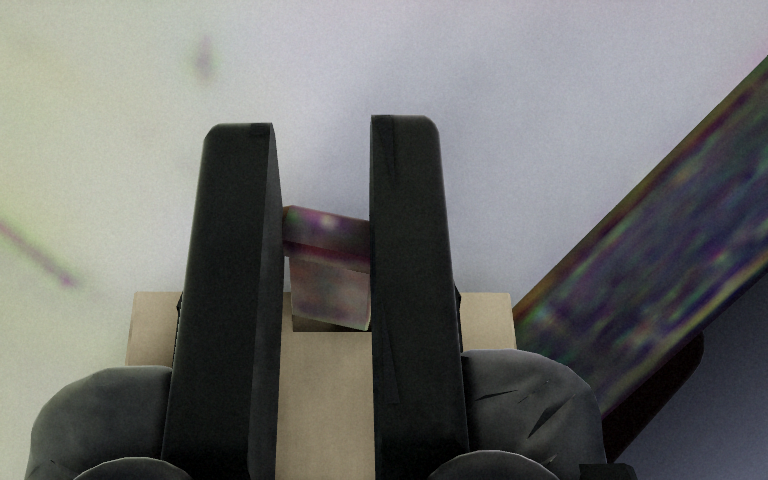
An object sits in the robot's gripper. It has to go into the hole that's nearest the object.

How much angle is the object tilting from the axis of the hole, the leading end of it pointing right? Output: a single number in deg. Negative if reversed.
1
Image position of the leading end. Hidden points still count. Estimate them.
[330, 317]
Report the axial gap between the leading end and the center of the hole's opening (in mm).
1.0 mm
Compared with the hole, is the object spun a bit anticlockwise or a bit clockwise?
clockwise
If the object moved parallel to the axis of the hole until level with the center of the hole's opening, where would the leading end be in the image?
[330, 321]
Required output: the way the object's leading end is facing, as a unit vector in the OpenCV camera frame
[-0.05, 0.58, 0.81]
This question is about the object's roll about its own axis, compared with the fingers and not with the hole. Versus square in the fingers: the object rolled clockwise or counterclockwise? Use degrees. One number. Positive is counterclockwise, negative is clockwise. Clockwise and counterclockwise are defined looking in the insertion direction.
-14
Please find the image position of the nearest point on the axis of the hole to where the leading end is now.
[336, 316]
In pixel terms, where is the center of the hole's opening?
[336, 320]
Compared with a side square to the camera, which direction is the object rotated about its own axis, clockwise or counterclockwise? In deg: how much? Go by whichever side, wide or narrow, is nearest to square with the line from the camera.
Clockwise, 14°
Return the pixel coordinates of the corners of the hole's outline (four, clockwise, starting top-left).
[291, 308], [379, 308], [380, 332], [291, 332]
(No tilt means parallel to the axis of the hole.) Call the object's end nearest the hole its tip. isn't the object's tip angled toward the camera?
yes
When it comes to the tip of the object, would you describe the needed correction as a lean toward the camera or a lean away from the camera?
Away
